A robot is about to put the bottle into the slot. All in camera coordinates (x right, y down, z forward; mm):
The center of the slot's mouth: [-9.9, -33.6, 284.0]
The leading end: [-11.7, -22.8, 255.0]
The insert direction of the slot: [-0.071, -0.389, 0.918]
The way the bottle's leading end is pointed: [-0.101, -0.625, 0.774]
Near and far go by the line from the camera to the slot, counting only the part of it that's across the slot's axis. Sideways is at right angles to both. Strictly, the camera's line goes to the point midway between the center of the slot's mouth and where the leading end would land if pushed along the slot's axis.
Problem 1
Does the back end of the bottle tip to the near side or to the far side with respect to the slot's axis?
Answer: Far side
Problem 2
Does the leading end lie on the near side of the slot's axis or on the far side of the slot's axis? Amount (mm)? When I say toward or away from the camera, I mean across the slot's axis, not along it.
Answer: Near side, 1.8 mm
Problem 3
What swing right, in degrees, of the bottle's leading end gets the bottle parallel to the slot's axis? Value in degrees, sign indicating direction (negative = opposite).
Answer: 0.4
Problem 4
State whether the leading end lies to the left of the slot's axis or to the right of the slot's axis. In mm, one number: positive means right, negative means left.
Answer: -3.8
